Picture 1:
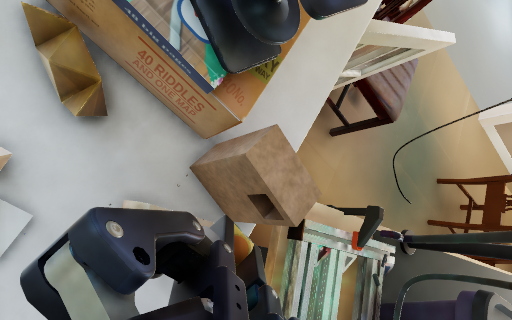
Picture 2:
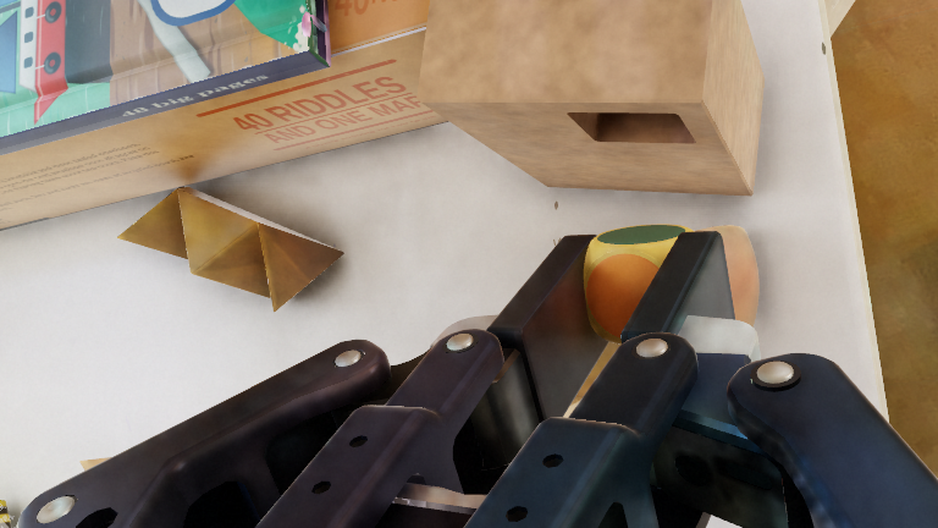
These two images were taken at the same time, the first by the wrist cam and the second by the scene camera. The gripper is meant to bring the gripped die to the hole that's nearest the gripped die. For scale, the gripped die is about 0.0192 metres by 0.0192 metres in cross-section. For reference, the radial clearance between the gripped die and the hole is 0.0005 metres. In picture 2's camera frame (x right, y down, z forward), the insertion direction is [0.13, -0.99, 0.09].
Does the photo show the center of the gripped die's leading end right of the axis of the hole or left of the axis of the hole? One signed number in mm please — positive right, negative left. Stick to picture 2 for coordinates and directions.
3.6
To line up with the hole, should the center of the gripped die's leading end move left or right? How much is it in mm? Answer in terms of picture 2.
3.6 mm left
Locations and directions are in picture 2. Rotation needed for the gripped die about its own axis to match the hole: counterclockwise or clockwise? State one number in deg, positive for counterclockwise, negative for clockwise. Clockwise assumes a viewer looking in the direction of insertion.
-5
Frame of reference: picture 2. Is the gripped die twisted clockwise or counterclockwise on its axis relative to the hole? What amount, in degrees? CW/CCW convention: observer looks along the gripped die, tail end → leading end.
5 deg counterclockwise
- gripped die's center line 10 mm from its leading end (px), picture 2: [645, 285]
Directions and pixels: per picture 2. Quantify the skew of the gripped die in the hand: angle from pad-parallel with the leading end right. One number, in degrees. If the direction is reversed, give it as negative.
1
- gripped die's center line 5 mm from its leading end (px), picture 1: [236, 238]
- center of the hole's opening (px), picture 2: [633, 128]
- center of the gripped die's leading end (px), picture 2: [641, 234]
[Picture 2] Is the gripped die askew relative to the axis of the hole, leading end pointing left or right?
left
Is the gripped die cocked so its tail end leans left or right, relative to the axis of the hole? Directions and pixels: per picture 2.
right
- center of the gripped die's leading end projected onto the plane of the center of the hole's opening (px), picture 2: [652, 135]
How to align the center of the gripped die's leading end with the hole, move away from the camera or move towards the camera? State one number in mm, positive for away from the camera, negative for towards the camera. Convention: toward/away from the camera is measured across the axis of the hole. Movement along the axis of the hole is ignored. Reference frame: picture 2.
-3.9
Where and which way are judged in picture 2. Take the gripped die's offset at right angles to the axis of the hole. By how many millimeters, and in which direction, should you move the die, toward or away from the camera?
3.9 mm toward the camera
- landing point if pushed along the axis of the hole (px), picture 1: [262, 210]
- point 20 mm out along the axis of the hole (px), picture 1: [244, 231]
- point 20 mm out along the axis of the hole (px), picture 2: [621, 234]
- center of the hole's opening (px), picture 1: [265, 207]
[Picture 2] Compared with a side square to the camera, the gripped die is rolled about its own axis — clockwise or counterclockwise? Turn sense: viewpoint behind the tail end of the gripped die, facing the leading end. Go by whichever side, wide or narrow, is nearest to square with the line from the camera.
counterclockwise
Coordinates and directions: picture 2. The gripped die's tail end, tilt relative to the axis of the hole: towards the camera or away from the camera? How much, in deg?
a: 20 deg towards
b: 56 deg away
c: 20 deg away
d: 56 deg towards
c
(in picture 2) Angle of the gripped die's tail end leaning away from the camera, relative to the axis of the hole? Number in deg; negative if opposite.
20
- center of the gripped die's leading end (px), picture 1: [243, 232]
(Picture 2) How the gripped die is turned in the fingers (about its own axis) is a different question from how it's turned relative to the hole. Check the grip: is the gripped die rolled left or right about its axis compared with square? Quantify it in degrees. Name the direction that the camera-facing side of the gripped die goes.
1 deg right
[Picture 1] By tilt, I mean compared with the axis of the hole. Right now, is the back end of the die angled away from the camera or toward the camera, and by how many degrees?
Away from the camera, 23 degrees
